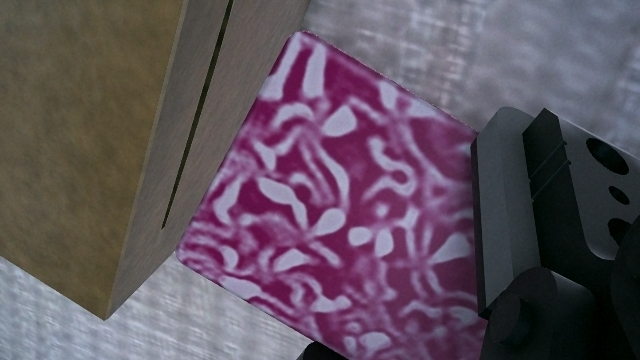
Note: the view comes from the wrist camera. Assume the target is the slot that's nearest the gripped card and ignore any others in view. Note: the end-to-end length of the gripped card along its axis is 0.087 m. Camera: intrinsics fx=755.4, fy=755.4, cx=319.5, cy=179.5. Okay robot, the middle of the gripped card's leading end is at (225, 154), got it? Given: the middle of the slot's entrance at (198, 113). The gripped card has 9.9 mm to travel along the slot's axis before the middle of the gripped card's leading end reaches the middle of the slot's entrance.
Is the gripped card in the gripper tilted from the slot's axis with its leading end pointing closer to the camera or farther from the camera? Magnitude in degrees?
12 degrees closer

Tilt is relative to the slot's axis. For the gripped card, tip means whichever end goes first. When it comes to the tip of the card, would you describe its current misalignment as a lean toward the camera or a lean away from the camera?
Toward

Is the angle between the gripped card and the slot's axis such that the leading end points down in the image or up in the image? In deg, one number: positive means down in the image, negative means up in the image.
-1

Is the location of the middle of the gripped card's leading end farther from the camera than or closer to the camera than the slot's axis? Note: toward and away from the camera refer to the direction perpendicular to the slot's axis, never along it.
Closer

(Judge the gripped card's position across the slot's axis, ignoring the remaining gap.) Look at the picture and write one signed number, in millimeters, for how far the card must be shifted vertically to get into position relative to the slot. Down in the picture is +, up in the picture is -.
-3.7 mm

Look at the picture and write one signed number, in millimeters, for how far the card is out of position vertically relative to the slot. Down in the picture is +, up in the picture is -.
+3.7 mm

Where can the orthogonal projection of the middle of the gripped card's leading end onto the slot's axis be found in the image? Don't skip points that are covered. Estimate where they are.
(244, 140)

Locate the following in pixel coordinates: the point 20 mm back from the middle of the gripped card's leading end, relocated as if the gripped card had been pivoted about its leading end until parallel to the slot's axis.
(327, 213)

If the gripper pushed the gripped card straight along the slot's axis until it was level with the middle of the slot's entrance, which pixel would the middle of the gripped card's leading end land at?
(176, 126)
